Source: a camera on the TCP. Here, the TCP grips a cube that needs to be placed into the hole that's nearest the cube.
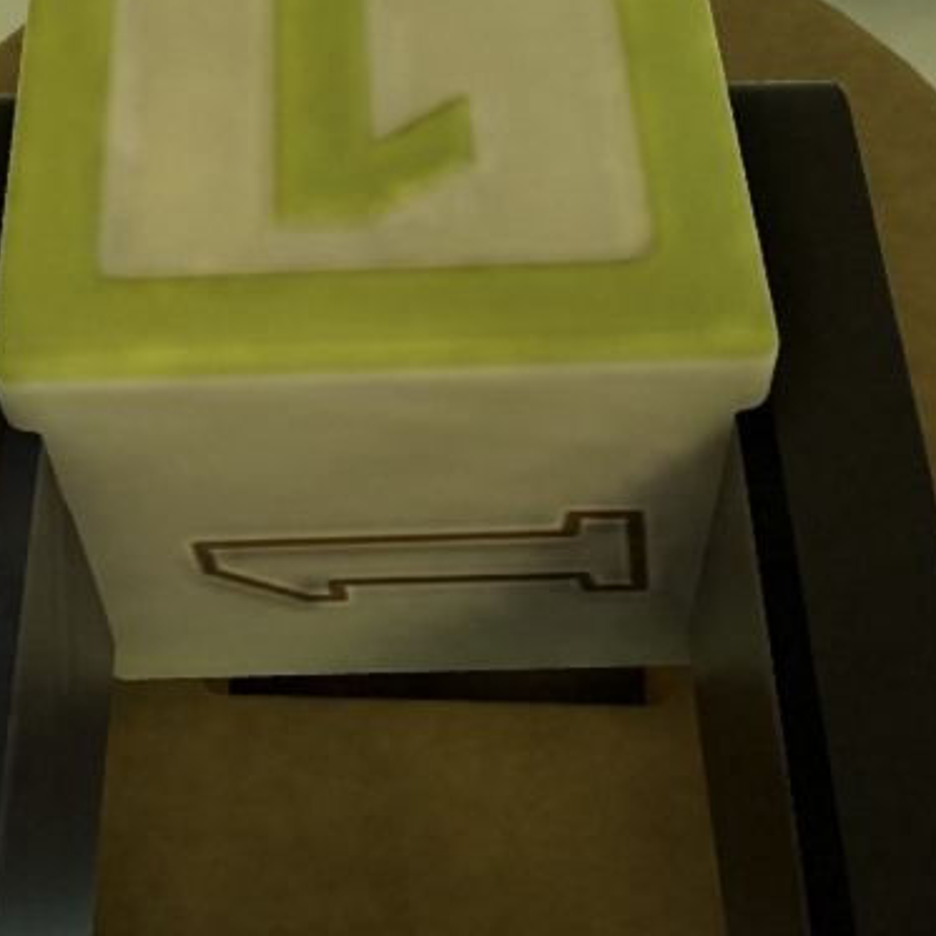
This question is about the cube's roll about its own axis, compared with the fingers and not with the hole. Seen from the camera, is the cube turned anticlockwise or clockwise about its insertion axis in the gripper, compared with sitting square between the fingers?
Anticlockwise

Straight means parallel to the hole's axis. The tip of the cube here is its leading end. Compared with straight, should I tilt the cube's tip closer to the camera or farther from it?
Farther from the camera.

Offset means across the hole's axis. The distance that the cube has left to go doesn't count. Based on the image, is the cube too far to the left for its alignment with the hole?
Yes

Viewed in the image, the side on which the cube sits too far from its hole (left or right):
Left

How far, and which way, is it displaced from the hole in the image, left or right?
2.5 mm left

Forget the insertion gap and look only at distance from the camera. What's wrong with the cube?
Too close to the camera.

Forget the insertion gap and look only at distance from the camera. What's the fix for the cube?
Move it away from the camera.

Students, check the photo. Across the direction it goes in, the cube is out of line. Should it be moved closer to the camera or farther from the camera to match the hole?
Farther

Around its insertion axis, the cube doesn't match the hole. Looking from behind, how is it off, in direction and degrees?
Counter-clockwise by 3.0°

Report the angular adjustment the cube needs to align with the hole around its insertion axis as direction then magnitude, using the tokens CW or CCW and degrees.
CW 3.0

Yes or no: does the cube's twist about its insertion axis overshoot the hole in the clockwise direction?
No
